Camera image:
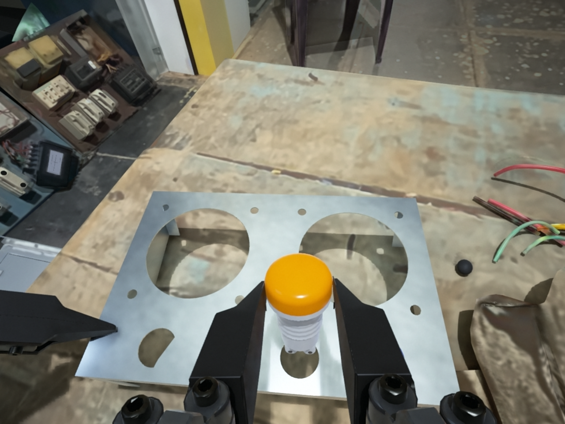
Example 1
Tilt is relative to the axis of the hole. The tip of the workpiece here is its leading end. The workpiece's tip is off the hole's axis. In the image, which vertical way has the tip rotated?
Down
